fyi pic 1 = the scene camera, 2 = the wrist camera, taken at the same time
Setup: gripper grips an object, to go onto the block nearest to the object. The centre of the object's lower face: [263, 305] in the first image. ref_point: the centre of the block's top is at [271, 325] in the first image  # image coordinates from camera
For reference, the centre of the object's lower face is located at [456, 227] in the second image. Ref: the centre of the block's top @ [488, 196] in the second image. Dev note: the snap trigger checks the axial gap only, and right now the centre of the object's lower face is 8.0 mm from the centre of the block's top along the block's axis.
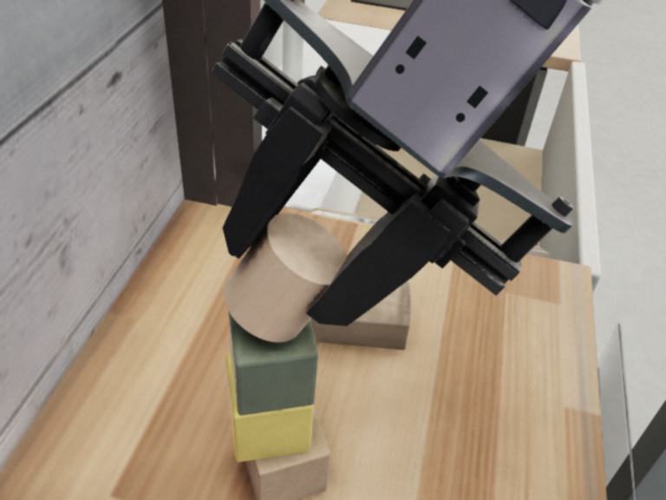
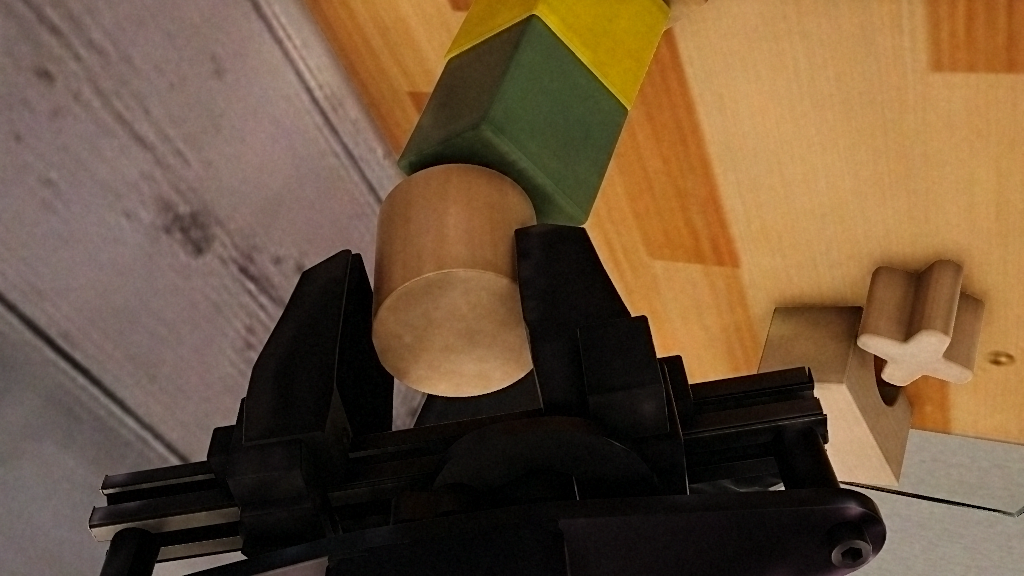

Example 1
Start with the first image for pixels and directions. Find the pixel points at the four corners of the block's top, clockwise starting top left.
[227, 299], [304, 291], [319, 354], [235, 364]

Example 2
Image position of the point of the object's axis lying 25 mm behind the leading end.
[303, 255]

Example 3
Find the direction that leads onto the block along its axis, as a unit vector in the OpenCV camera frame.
[-0.06, 0.75, 0.66]

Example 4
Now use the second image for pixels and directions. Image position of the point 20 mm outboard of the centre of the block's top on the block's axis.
[447, 284]

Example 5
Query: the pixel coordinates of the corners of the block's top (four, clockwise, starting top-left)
[389, 165], [482, 127], [589, 228], [492, 255]

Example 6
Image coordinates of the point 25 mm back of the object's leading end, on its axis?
[460, 323]

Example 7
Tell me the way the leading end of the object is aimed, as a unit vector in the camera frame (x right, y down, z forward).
[-0.06, -0.66, 0.75]

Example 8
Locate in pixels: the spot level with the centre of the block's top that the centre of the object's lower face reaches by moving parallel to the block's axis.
[472, 193]

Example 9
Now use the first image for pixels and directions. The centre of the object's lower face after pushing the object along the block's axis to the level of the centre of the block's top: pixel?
[263, 322]

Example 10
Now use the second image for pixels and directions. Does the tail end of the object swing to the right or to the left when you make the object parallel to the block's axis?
Left

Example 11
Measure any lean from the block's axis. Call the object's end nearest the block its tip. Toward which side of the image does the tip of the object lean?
Left

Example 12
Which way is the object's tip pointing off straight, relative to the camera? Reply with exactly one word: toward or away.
away

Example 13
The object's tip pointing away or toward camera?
away

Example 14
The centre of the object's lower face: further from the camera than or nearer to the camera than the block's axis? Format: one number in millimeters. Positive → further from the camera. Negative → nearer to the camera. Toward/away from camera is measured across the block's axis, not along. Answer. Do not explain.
1.2

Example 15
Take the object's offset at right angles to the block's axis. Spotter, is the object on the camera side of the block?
No

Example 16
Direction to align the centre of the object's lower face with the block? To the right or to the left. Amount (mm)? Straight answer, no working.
Right, 2.7 mm

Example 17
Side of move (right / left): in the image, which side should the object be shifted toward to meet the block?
Right

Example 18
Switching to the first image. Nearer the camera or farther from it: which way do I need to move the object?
Nearer the camera.
